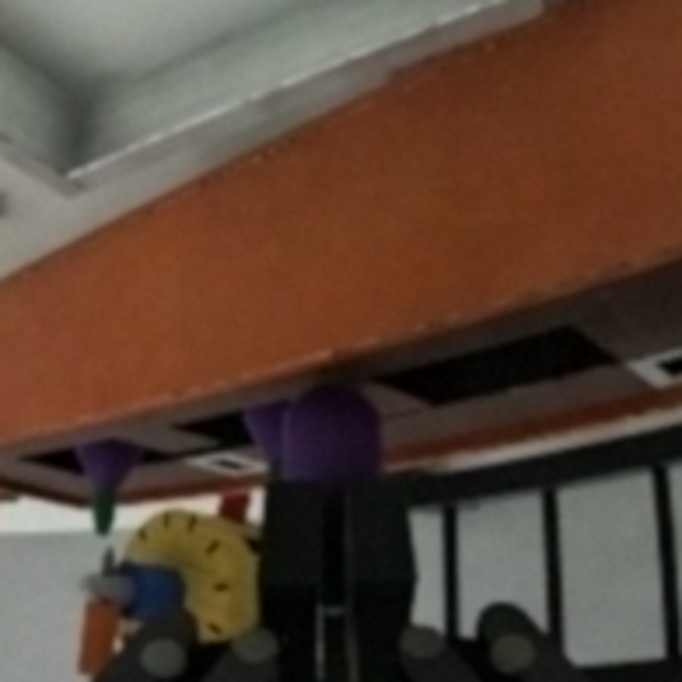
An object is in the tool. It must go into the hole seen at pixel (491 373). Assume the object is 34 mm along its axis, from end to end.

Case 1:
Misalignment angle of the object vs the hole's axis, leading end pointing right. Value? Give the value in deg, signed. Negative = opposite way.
-2.2
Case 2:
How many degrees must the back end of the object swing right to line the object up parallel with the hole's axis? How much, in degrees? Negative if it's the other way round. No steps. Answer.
-2.2
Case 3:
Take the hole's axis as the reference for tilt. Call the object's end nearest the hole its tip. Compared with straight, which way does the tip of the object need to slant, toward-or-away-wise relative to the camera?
Toward the camera
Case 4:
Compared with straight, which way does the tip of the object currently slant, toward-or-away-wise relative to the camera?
Away from the camera
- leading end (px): (331, 400)
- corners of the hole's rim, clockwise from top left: (356, 381), (569, 323), (624, 363), (431, 410)
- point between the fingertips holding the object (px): (334, 512)
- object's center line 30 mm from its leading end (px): (333, 584)
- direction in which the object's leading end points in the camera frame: [0.02, -0.76, 0.65]
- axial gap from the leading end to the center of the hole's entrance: 3.5 mm
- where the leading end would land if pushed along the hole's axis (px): (331, 379)
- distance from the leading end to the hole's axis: 25.3 mm
